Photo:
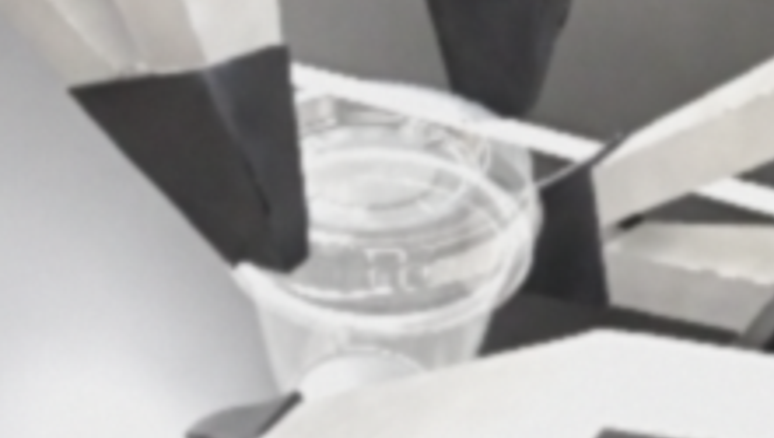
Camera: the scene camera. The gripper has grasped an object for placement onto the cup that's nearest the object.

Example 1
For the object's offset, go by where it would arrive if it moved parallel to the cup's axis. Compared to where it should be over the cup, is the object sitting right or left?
left
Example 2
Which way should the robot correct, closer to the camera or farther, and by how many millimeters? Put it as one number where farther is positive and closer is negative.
-2.0 mm
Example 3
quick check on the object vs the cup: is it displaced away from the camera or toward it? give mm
away from the camera, 2.0 mm
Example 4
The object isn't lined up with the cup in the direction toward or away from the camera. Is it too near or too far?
Too far
